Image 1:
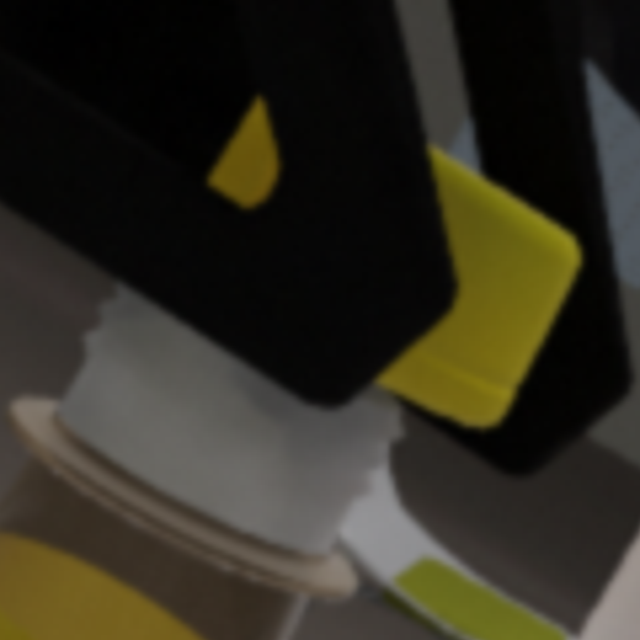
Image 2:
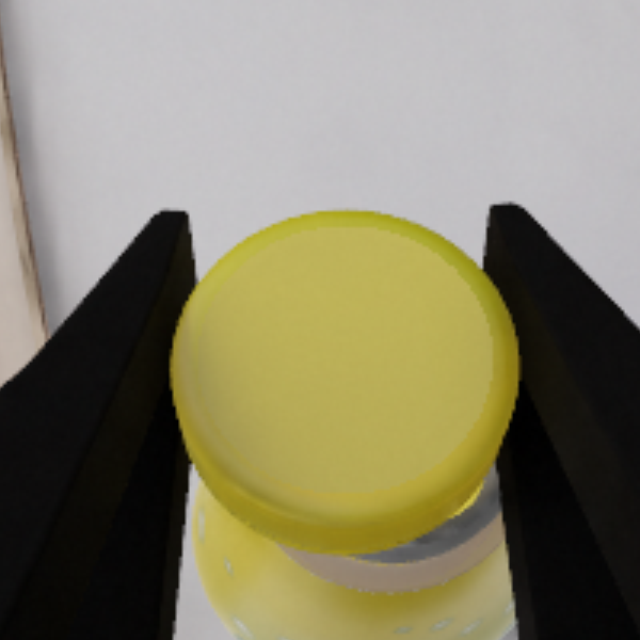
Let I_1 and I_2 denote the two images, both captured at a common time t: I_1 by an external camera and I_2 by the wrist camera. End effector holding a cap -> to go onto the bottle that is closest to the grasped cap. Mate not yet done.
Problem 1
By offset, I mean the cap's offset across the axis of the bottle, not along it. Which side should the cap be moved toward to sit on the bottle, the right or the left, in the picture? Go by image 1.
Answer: left
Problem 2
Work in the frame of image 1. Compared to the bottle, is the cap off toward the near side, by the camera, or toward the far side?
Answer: Toward the far side, 3.2 mm.
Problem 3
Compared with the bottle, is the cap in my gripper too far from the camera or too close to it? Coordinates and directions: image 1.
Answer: It's too far from the camera.
